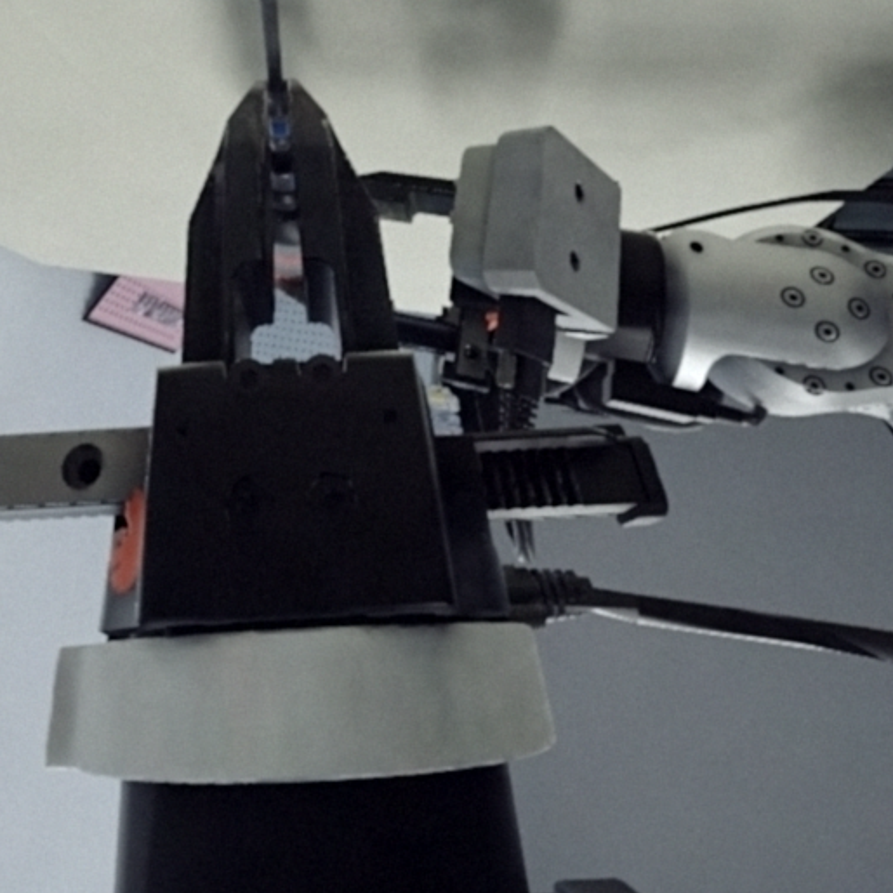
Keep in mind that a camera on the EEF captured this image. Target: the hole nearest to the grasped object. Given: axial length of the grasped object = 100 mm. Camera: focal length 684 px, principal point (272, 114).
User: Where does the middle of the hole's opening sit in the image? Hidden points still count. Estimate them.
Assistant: (282, 159)
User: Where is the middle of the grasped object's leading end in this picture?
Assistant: (281, 142)
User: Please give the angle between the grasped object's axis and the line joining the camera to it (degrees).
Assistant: 21 degrees
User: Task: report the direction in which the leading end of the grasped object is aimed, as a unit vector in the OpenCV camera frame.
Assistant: [0.04, 0.39, 0.92]
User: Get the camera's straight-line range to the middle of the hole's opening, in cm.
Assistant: 19.5 cm
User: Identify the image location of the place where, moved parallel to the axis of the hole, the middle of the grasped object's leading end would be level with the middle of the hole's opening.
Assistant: (281, 145)
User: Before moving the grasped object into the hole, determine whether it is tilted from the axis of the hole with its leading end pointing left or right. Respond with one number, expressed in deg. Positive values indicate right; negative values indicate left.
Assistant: 0
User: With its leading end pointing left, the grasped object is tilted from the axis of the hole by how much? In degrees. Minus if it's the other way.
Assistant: 0
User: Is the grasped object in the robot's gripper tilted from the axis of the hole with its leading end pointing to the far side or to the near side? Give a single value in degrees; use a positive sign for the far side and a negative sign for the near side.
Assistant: 0
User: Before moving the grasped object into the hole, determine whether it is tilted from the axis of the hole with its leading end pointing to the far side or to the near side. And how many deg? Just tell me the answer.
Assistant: 0 degrees
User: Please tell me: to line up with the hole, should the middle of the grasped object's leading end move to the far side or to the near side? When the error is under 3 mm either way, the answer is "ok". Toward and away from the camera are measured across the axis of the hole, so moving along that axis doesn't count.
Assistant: Near side
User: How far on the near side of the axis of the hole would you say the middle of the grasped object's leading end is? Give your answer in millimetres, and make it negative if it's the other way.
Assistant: -4.3
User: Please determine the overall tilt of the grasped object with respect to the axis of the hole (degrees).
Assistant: 0 degrees
